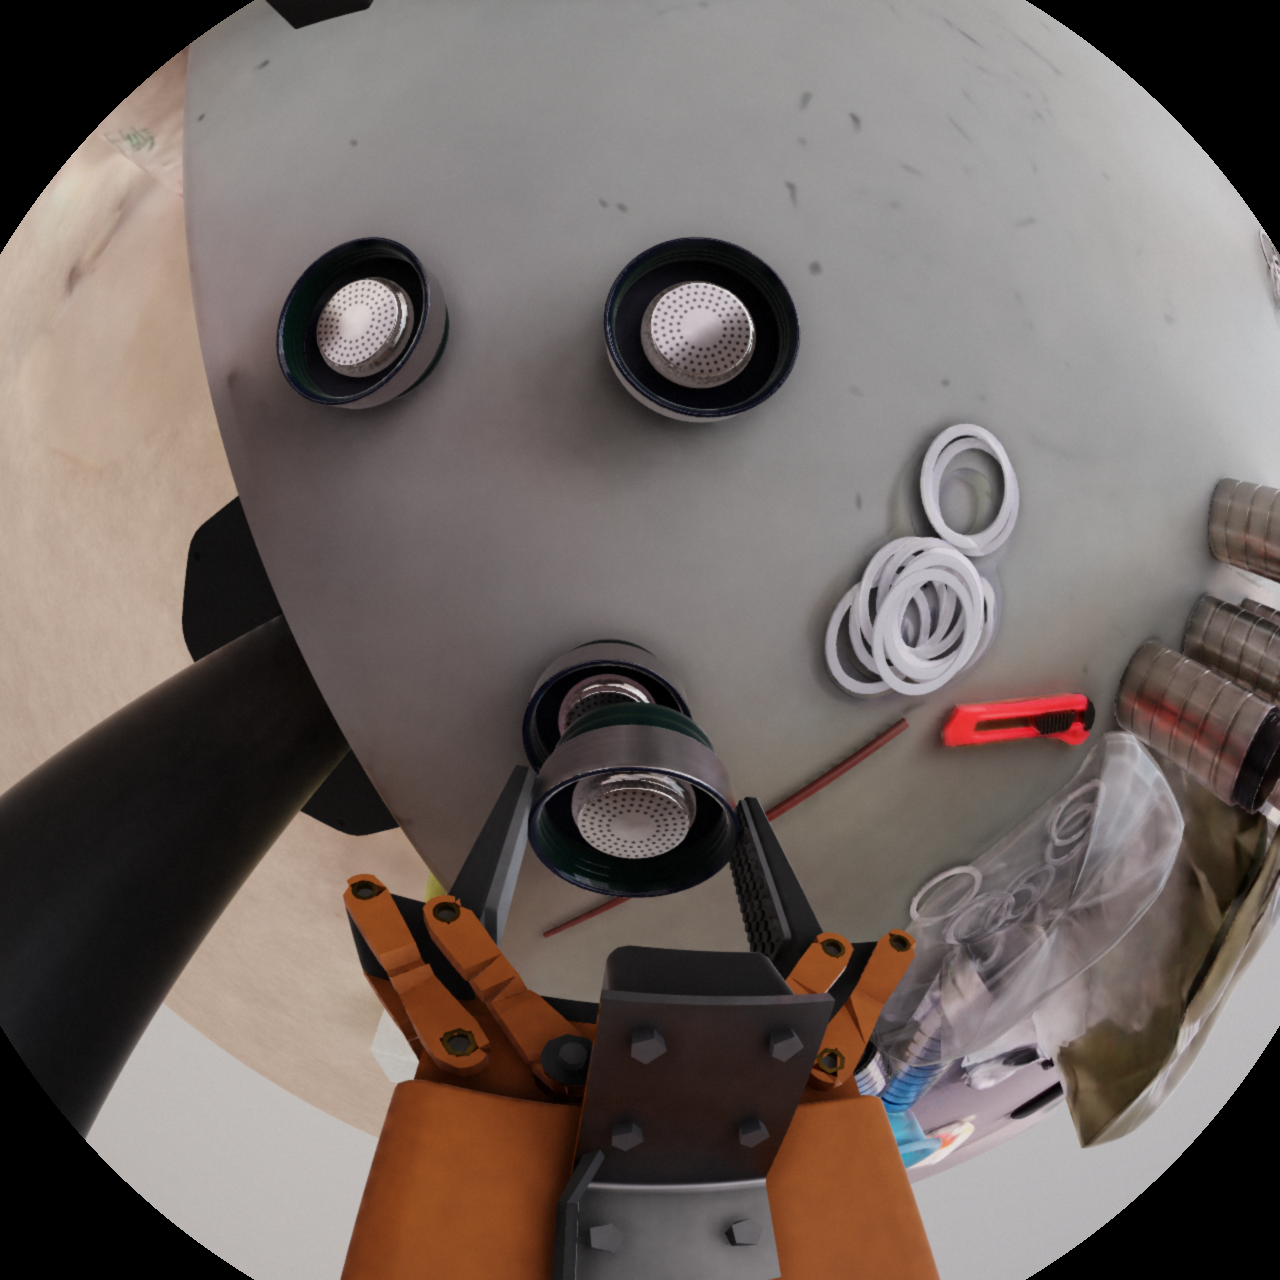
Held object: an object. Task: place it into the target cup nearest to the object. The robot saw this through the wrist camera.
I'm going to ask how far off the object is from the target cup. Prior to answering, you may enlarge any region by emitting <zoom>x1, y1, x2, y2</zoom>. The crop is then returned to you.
<zoom>440, 580, 820, 960</zoom>
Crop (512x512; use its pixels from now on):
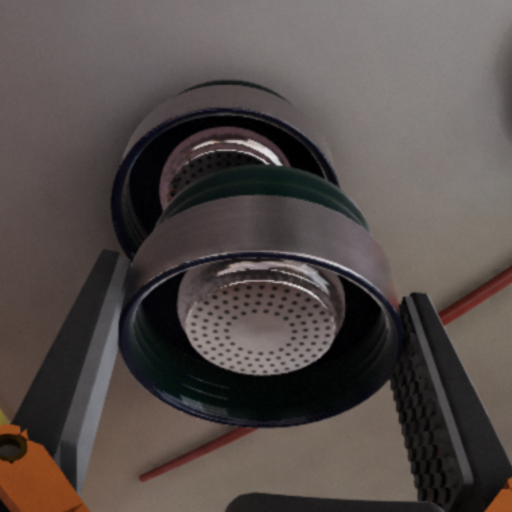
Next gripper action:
Tilt the object's back end 2 deg to the right and 11 deg toward the viewer, pivoting on its leading end. Move the object 0.010 m to the left and 0.003 m toward the viewer. Then guide it straight in.
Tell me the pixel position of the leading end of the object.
(262, 249)
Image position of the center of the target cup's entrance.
(226, 216)
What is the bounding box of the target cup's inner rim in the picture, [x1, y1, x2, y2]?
[116, 113, 335, 303]
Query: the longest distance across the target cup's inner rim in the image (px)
220
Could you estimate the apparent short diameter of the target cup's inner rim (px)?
189
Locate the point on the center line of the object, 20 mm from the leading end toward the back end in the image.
(261, 302)
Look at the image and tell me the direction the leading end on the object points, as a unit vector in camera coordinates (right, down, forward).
[0.01, -0.49, 0.87]
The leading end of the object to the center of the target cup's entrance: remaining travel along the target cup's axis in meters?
0.014 m
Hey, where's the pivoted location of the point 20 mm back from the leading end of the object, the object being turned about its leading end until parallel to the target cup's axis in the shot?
(264, 291)
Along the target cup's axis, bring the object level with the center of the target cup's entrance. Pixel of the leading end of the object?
(261, 224)
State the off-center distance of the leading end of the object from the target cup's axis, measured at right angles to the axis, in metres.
0.011
